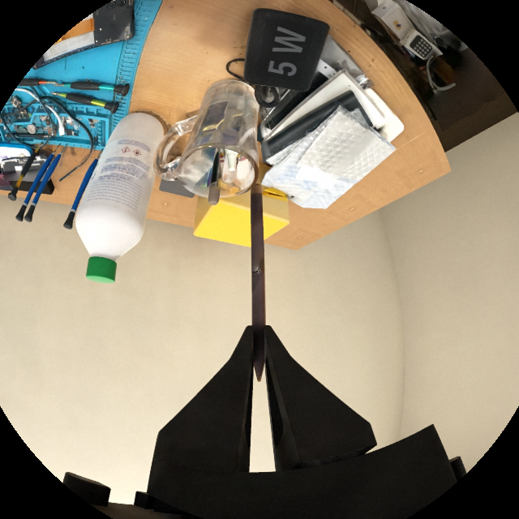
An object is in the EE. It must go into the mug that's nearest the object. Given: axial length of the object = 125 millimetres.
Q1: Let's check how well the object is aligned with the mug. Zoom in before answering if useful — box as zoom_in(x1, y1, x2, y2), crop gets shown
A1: zoom_in(140, 20, 400, 280)
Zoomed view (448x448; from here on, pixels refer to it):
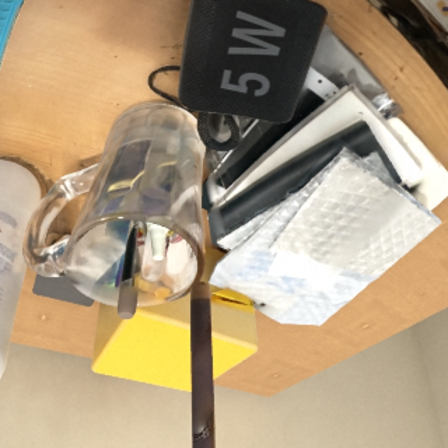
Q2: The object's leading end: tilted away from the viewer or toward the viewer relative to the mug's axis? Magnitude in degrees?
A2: 0.9 deg toward
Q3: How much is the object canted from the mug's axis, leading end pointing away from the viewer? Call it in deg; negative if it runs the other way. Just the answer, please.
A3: -0.9
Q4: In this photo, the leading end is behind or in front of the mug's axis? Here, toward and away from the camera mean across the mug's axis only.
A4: in front
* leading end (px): (200, 285)
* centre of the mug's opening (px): (132, 268)
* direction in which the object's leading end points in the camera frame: [-0.02, -0.95, 0.31]
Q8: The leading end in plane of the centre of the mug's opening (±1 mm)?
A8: no
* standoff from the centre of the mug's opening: 29.3 mm
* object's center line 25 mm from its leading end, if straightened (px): (201, 337)
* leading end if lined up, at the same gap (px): (127, 315)
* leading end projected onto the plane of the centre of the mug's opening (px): (199, 237)
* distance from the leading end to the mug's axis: 38.6 mm
